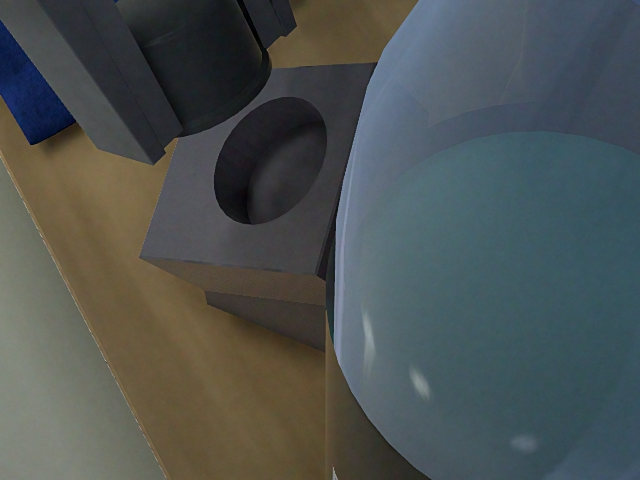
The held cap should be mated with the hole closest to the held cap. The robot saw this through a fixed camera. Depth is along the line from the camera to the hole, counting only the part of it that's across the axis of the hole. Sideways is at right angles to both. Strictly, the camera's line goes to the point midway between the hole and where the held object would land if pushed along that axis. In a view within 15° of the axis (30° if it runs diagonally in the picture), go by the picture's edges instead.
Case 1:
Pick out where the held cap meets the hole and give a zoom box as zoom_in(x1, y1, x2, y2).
zoom_in(30, 10, 370, 350)
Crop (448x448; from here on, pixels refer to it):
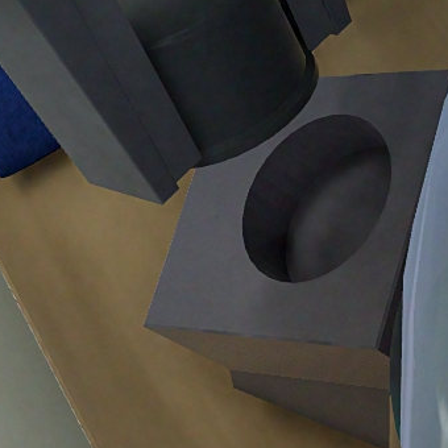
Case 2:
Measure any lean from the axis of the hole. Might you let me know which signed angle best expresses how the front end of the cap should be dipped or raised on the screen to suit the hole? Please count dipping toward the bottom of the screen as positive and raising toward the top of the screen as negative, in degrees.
-22.3°
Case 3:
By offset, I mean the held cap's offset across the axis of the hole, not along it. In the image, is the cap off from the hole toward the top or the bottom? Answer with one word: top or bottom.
top
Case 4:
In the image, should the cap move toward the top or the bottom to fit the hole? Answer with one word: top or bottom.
bottom
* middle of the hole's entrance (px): (314, 197)
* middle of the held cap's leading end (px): (229, 104)
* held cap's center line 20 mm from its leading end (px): (182, 19)
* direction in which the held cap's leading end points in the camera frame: [0.36, 0.69, 0.63]
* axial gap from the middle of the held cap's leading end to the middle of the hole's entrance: 31.8 mm
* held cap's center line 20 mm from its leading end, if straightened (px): (159, 52)
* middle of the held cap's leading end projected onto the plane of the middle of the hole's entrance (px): (324, 174)
